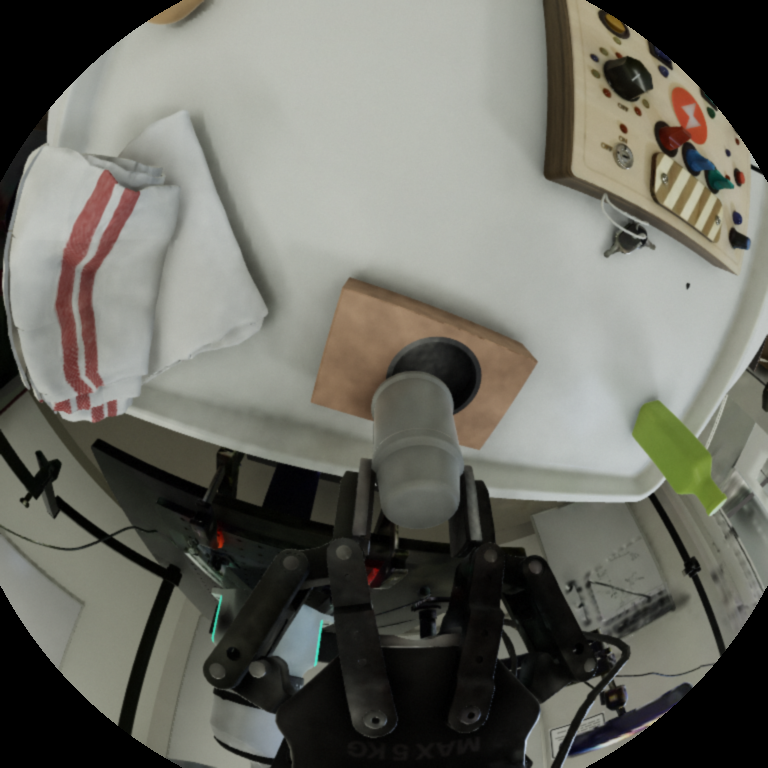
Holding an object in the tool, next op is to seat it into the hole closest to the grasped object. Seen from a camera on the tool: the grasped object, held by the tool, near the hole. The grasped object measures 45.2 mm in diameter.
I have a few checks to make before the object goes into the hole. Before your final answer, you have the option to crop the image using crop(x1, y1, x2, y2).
crop(300, 290, 580, 570)
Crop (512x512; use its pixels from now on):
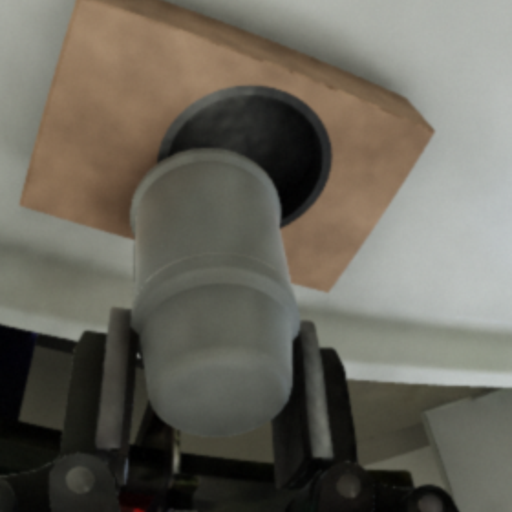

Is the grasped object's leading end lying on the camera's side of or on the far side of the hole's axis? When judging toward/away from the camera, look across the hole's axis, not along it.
Far side

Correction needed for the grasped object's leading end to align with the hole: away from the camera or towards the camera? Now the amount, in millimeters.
8.5 mm towards

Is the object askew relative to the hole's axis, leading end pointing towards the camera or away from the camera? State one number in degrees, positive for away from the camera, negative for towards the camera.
3.7

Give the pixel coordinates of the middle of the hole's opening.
[246, 167]

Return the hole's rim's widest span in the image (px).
157

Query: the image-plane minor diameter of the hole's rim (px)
133

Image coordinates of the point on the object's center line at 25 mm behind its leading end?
[210, 264]

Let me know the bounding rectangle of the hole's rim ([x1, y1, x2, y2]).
[167, 95, 322, 229]

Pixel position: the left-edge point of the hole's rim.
[168, 180]

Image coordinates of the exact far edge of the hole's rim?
[253, 229]

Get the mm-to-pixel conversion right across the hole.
3.2

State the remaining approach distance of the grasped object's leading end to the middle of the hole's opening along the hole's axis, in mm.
8.9 mm

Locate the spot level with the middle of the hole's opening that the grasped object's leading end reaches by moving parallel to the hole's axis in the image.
[203, 197]
